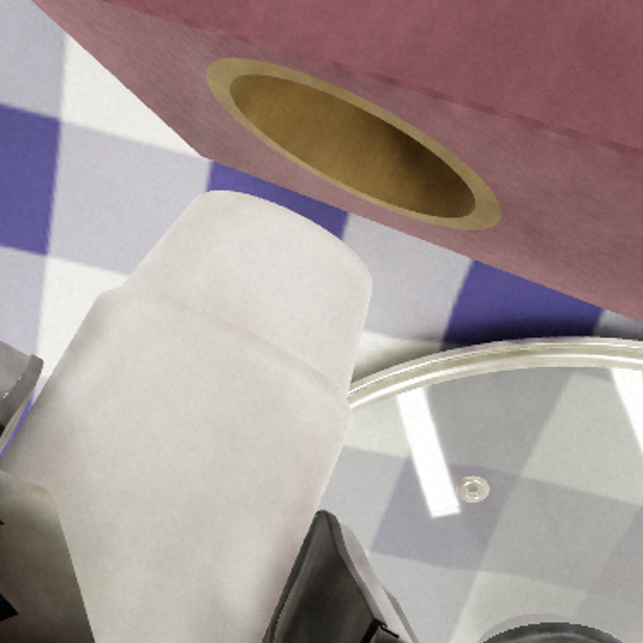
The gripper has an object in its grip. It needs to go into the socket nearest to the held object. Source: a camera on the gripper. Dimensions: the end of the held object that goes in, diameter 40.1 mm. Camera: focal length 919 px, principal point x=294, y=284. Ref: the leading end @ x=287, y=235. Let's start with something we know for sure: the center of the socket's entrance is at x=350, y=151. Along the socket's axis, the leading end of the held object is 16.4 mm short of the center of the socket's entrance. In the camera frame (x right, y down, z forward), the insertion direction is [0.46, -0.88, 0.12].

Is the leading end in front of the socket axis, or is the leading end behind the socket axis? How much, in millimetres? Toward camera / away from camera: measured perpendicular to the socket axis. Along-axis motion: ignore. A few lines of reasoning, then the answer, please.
Leading end at x=287, y=235, socket at x=350, y=151
Gap along the axis ≈ 16.4 mm
Pushed straight in, it lands at x=338, y=138
Its miss has a component of 6.1 px toward the viewer
Scale that way ≈ 1.83 px/mm
Offset = 6.1 / 1.83 = 3.3 mm
Answer: in front, 3.3 mm
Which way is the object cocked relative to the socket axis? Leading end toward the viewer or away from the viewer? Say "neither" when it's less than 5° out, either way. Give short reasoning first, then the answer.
If it were straight, the object would be seen about 81° from end-on
It's seen about 74° from end-on
Its back end leans 81 - 74 = 7° toward the viewer, so its leading end points away from the viewer
Answer: away
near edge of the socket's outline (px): x=371, y=113
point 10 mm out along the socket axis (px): x=320, y=208
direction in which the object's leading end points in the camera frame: [0.43, -0.87, 0.24]
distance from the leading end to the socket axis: 4.1 mm
